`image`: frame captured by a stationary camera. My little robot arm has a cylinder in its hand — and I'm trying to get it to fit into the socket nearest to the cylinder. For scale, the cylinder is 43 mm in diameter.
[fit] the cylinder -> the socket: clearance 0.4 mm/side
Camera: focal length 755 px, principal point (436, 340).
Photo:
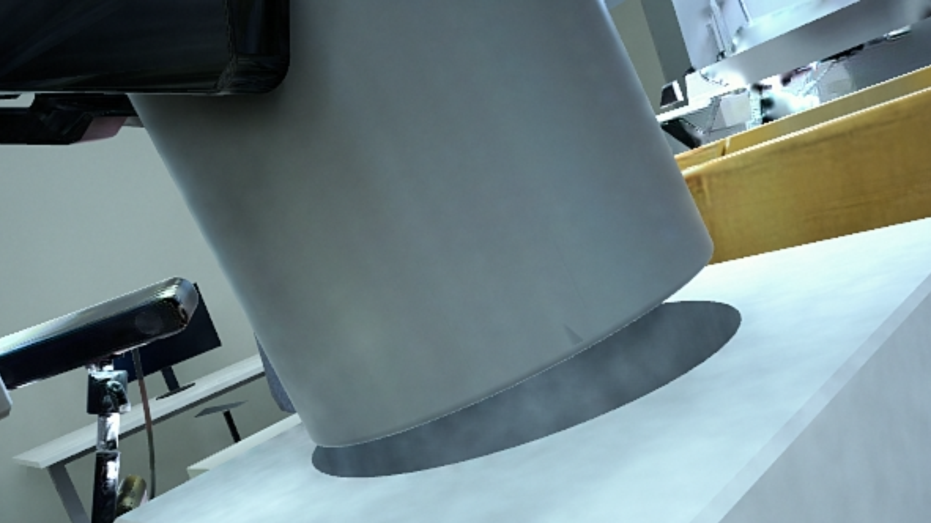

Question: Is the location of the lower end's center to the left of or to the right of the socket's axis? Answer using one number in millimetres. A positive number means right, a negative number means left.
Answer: 0.3
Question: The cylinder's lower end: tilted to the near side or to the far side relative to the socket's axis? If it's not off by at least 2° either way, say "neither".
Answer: neither
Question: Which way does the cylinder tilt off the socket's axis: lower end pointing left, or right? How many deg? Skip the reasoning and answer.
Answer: right, 7°
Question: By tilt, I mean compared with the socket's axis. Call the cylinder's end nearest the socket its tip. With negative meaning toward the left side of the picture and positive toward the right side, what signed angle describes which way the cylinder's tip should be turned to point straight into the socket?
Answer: -7°
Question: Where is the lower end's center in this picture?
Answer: (506, 341)
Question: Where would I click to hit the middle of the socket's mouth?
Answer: (516, 377)
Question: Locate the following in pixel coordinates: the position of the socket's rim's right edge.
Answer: (726, 303)
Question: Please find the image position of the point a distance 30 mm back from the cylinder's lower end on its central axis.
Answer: (369, 64)
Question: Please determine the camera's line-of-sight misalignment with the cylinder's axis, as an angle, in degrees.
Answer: 81°
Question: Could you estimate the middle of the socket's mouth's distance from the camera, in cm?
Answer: 7.7 cm
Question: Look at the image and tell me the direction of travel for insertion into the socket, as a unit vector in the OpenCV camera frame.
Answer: [0.34, 0.93, 0.14]
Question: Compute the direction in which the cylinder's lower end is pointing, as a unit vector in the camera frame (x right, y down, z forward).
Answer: [0.45, 0.89, 0.11]
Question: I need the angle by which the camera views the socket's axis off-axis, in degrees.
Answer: 77°
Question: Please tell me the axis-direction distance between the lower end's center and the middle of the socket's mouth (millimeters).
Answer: 3.8 mm
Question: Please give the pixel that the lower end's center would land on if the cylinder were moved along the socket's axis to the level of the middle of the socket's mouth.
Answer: (518, 376)
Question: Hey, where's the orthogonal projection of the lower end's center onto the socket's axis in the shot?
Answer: (504, 342)
